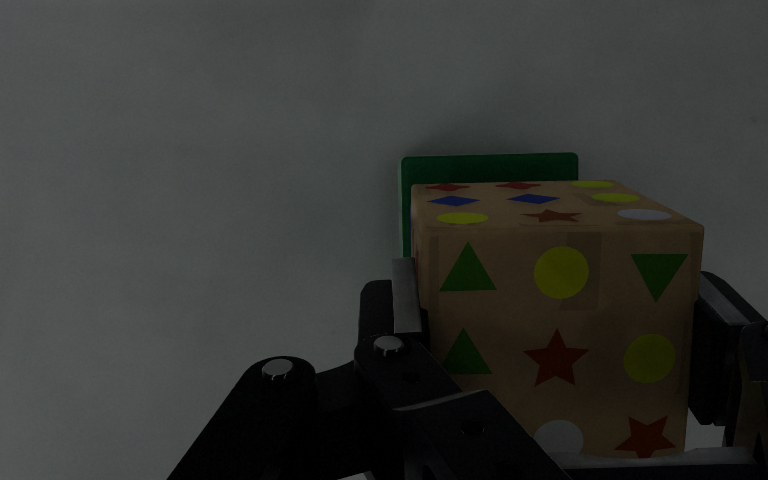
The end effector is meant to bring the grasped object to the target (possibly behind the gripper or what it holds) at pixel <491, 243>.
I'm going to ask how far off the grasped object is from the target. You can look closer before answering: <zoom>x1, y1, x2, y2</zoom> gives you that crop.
<zoom>290, 50, 720, 480</zoom>
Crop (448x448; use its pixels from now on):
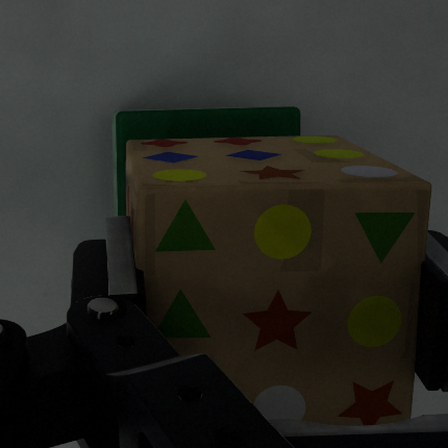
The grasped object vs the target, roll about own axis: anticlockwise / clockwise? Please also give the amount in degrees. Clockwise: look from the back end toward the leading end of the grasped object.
Clockwise, 1°
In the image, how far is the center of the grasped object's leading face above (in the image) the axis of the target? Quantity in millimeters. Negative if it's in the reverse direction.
-8.5
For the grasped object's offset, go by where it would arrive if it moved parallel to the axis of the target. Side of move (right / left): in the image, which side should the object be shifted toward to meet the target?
Left
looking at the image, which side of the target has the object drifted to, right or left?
right
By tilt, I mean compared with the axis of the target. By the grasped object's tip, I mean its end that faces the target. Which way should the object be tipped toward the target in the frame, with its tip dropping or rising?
dropping
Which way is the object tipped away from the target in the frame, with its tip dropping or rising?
rising
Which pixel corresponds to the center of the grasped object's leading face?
[228, 238]
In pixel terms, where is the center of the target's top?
[209, 201]
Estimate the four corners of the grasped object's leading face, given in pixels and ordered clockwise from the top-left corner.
[125, 137], [338, 134], [325, 333], [126, 336]
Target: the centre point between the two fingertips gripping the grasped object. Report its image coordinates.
[244, 250]
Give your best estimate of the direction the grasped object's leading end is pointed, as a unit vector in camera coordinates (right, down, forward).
[0.00, -0.24, 0.97]
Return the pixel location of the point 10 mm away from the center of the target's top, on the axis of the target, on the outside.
[215, 206]
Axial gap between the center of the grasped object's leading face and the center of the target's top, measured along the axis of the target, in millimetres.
Unclear from nearly end-on: about 0 to 18 mm. A look from the side would settle it.
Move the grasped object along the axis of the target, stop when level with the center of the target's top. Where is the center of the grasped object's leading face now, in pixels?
[222, 232]
